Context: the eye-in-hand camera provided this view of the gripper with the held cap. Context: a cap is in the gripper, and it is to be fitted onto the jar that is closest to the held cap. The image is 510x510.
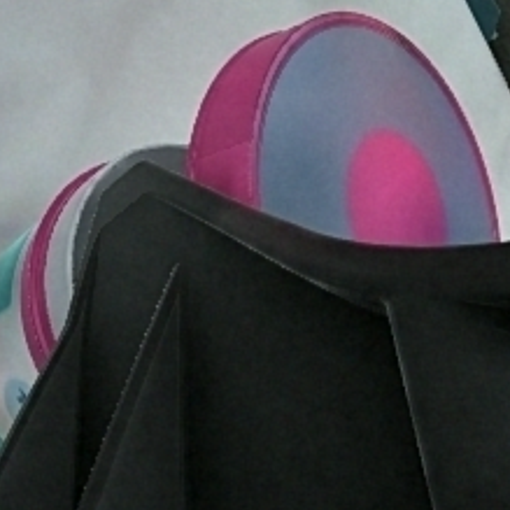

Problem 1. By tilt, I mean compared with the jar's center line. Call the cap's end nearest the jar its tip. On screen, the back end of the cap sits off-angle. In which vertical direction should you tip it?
Up
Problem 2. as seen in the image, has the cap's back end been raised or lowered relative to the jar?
it's been lowered.
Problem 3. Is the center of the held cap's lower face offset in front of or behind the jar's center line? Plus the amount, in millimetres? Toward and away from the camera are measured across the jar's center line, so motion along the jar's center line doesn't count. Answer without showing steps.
behind, 0.7 mm
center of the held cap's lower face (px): [345, 225]
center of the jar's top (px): [211, 287]
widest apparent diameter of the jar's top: 320 px
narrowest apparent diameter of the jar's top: 240 px
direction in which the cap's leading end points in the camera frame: [-0.80, 0.22, 0.56]
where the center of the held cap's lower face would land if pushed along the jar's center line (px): [214, 287]
